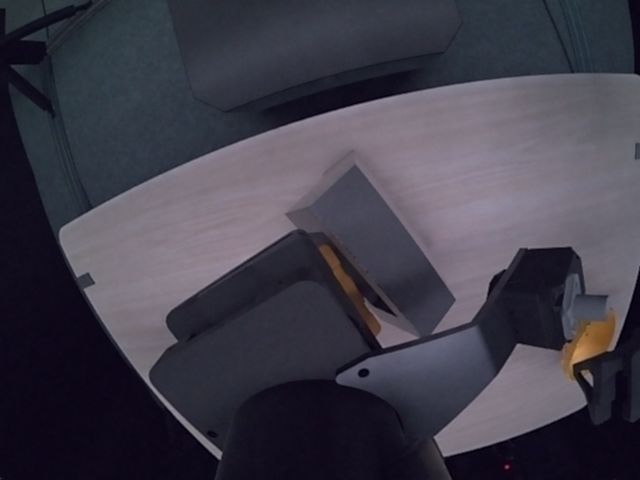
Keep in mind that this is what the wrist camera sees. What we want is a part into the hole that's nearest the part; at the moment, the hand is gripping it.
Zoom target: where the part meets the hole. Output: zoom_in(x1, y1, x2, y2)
zoom_in(250, 190, 420, 360)
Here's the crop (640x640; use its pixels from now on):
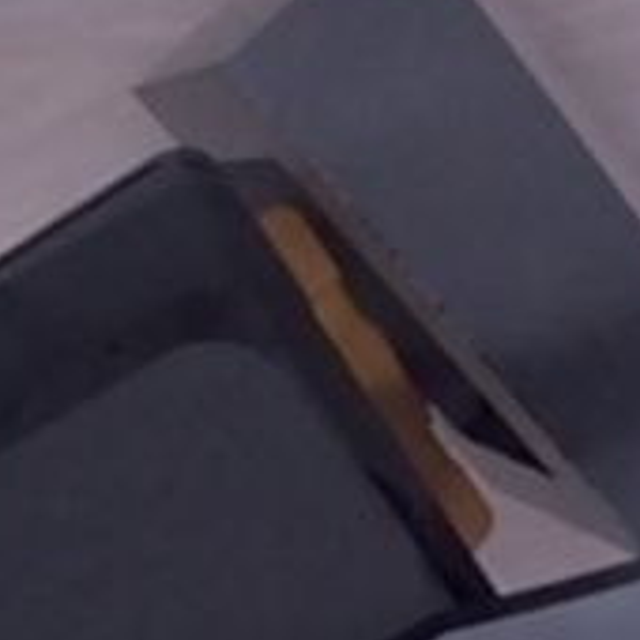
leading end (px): (360, 369)
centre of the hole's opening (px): (384, 320)
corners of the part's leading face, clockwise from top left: (214, 216), (297, 196), (504, 519), (408, 505)
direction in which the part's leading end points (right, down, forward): [0.68, -0.55, 0.48]
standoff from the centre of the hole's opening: 8.8 mm
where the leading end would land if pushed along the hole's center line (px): (393, 333)
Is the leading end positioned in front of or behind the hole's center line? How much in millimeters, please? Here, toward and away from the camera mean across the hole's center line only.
Hard to tell from this view: somewhere between 0.0 mm and 13.0 mm behind. I'd look again from closer, or from another side.
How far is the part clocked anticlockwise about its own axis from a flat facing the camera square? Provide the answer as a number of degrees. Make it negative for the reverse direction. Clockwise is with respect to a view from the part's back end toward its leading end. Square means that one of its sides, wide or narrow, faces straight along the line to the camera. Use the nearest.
-23.7
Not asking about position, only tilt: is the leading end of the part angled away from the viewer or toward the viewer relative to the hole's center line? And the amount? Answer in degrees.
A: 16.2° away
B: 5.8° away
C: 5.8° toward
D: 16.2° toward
A
